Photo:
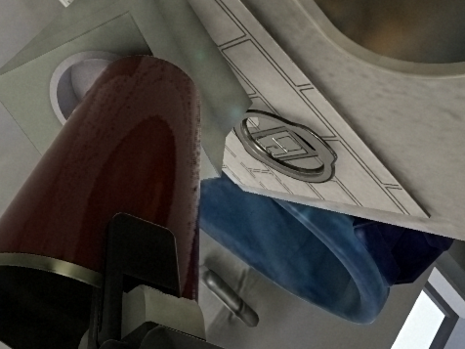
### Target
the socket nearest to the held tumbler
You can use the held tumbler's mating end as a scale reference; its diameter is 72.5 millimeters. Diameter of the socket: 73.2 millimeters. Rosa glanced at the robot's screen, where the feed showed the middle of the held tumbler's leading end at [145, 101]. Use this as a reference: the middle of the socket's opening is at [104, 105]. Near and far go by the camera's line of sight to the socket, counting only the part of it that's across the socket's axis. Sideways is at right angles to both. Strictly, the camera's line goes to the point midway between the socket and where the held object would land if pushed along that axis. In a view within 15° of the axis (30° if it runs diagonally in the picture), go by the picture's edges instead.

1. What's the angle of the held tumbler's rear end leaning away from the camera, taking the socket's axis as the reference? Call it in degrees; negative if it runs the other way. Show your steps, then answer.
Leading end at [145, 101]
50 mm back along its center line: [127, 156]
If it were straight, that would be at [123, 152]
The difference has a component of 1.5 px farther from the camera
At about 1.34 px/mm, that's 1.5 / 1.34 = 1.1 mm
Its rear end leans asin(1.1 / 50) = 1° that way, so its leading end points closer to the camera
So: 1
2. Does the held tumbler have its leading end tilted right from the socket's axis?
No
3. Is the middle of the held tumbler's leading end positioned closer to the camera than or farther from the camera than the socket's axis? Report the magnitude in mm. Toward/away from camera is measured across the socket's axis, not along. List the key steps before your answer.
Leading end at [145, 101], socket at [104, 105]
Gap along the axis ≈ 7.7 mm
Pushed straight in, it lands at [148, 95]
Its miss has a component of 29.8 px closer to the camera
Scale that way ≈ 1.18 px/mm
Offset = 29.8 / 1.18 = 25.3 mm
So: 25.3 mm closer
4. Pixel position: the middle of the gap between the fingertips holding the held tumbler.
[136, 231]
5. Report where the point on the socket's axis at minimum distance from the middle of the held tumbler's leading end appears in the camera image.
[100, 112]
